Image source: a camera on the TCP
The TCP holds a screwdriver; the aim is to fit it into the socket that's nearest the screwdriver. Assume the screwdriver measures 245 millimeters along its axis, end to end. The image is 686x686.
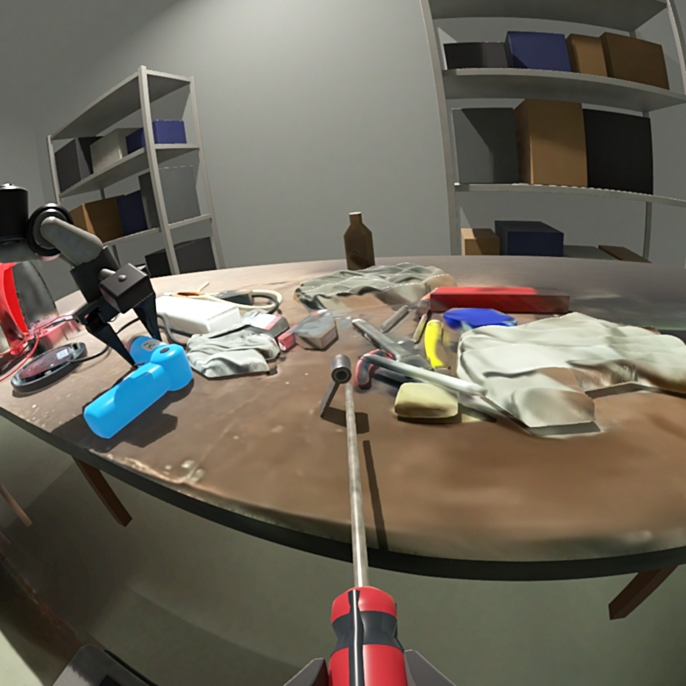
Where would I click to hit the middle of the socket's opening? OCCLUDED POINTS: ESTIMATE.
(341, 375)
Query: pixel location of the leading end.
(348, 386)
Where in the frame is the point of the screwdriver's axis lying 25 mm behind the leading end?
(349, 402)
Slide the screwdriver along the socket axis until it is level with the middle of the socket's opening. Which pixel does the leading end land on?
(347, 376)
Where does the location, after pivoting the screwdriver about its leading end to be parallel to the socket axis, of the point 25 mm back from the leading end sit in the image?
(349, 406)
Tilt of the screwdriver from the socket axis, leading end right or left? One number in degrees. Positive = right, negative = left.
0
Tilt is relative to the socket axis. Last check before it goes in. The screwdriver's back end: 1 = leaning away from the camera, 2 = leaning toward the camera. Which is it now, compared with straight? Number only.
2
